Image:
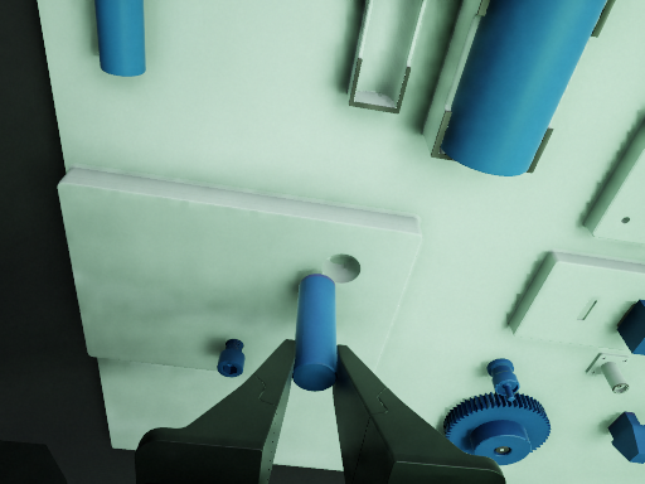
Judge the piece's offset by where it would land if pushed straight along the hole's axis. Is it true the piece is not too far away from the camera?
No
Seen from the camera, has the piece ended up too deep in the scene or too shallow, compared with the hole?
Too deep
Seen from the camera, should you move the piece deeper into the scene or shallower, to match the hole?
Shallower
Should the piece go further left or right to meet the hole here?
right
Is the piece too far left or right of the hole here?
left
